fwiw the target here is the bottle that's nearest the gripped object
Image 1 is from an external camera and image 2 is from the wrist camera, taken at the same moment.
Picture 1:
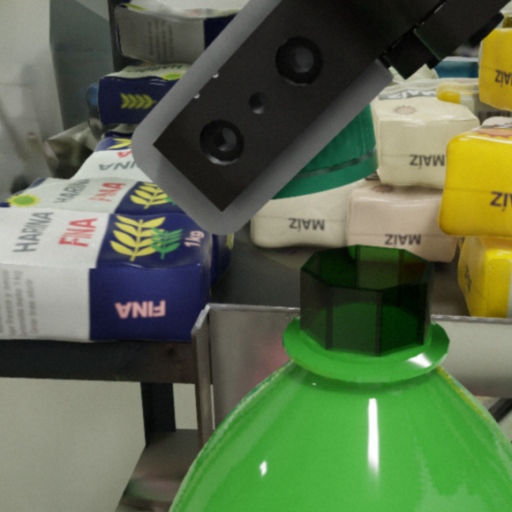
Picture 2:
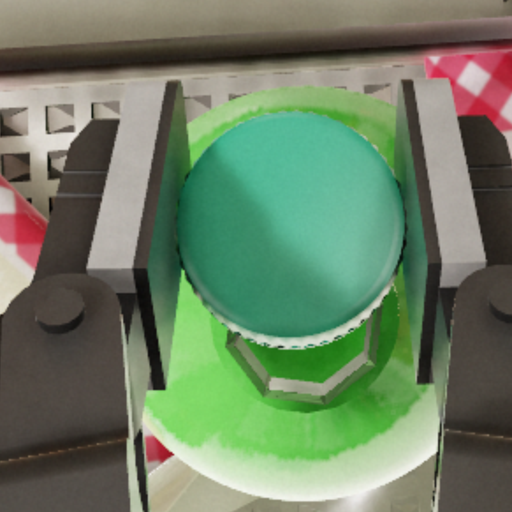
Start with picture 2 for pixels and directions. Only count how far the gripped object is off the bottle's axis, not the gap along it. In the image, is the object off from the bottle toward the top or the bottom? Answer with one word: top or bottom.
top

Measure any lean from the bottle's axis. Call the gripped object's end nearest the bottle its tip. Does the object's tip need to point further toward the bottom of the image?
No
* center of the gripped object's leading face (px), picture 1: (293, 177)
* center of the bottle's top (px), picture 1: (368, 266)
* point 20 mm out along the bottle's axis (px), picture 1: (372, 163)
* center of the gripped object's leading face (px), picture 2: (293, 238)
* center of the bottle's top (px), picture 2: (304, 325)
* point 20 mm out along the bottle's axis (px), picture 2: (303, 340)
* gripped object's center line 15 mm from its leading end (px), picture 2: (291, 222)
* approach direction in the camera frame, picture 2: [-0.05, 0.07, 1.00]
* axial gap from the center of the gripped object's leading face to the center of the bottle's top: 17 mm
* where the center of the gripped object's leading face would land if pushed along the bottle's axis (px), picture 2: (295, 236)
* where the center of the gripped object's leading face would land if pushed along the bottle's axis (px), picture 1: (293, 265)
